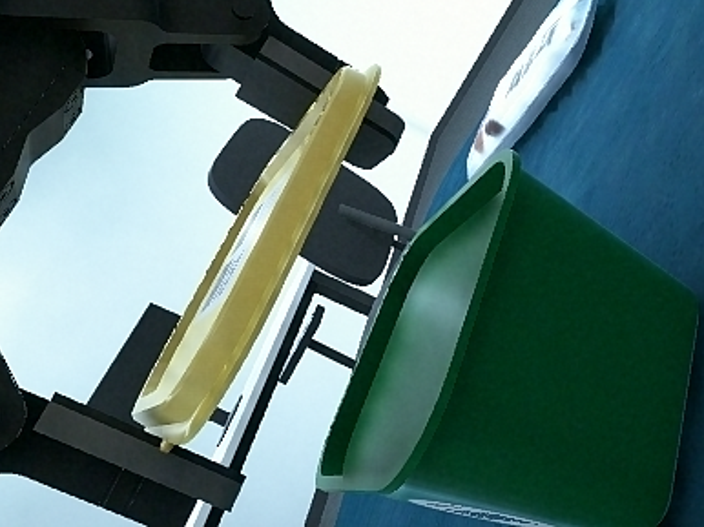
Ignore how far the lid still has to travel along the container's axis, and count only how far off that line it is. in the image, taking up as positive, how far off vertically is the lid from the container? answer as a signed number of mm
-0.7 mm

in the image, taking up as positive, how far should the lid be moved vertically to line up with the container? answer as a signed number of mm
+0.7 mm

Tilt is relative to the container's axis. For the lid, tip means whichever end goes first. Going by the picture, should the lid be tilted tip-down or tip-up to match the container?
tip-up

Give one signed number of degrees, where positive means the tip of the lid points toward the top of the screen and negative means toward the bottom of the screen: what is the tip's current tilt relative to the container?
-3

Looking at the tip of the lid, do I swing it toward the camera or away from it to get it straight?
Toward

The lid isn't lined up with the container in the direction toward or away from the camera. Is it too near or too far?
Too near
